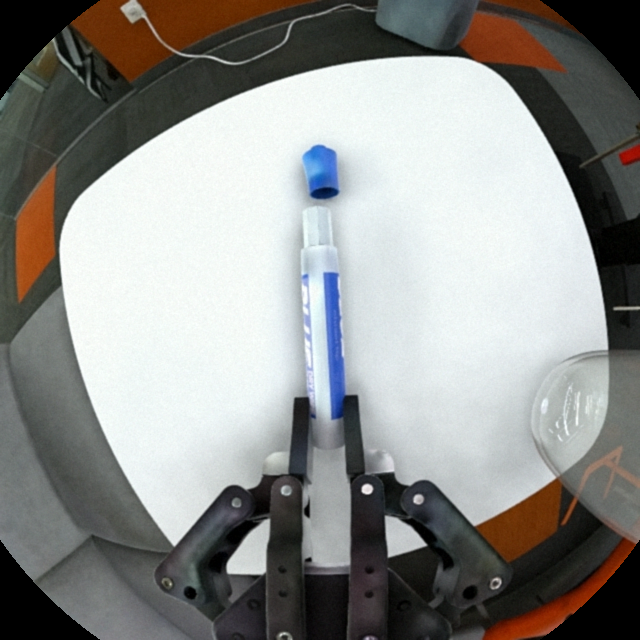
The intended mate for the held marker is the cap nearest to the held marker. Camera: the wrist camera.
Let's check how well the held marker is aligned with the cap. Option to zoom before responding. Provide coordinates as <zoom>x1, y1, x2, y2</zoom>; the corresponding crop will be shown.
<zoom>240, 120, 430, 310</zoom>
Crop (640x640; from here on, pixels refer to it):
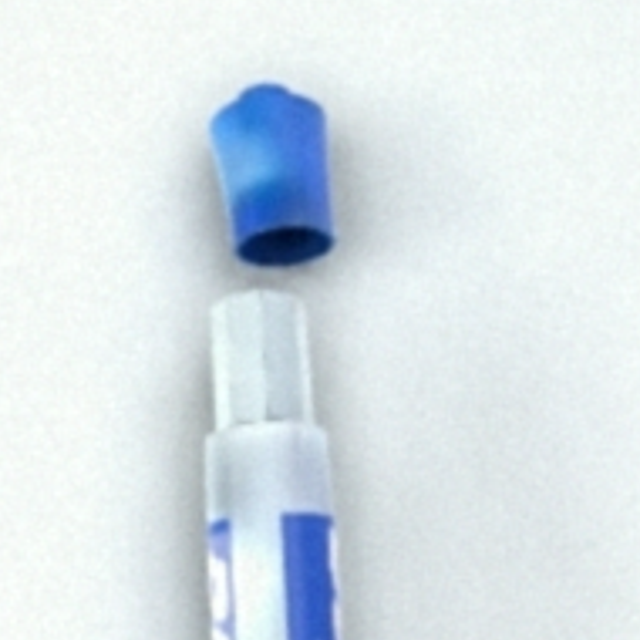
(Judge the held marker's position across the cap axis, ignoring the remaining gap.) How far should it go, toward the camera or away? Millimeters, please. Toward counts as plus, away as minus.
-9.5 mm
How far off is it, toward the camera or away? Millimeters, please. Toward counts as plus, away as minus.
+9.5 mm
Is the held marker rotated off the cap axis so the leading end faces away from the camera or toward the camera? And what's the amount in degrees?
0°
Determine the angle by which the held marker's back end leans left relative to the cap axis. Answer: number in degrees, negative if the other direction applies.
3
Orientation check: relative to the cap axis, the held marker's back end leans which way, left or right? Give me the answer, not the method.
Left
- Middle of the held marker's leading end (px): (258, 307)
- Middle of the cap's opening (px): (284, 246)
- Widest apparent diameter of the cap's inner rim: 93 px
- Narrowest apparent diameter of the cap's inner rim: 38 px
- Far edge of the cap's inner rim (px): (286, 265)
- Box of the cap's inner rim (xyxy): [238, 226, 331, 266]
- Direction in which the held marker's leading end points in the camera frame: [-0.05, -1.00, -0.03]
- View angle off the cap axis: 65°
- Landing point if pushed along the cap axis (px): (248, 223)
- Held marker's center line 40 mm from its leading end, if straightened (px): (290, 590)
